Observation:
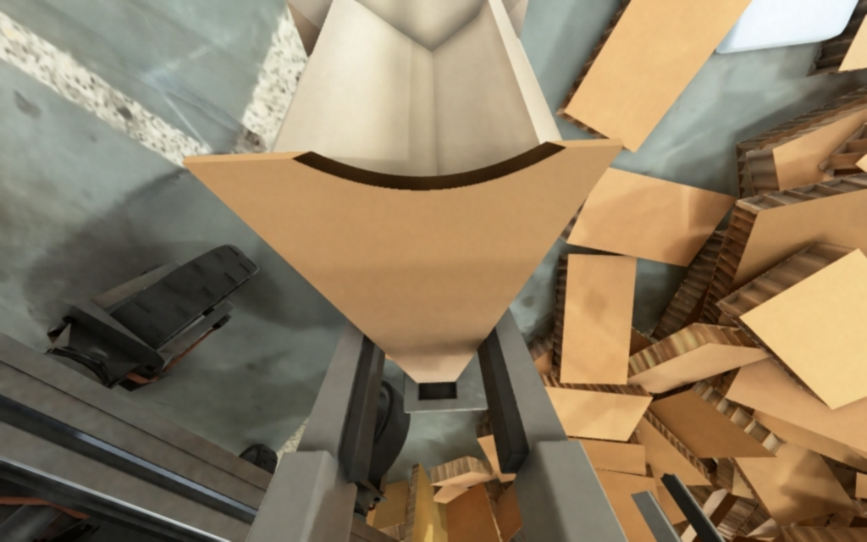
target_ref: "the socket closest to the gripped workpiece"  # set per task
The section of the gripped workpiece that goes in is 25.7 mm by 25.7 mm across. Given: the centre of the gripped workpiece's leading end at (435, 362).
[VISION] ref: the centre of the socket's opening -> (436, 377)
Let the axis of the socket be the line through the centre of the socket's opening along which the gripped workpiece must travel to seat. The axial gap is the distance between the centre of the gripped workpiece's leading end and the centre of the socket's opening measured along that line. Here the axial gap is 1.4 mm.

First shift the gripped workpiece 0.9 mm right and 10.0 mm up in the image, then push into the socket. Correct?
Not yet. That move goes the wrong way. Tilt the gripped workpiece's rear end 4° up in the image, pivoting on its leading end. Move the gripped workpiece 0.9 mm right and 10.0 mm down in the image. Then guide it straight in.

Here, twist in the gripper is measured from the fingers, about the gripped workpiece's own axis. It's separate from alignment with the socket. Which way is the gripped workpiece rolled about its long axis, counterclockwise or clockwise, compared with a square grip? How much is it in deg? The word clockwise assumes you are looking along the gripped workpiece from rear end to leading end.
0°
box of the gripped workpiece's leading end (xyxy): [416, 342, 455, 383]
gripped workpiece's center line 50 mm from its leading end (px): (434, 348)
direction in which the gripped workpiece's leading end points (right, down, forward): [0.02, 0.47, 0.88]
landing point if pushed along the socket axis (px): (435, 362)
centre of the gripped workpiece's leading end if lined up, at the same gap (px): (436, 377)
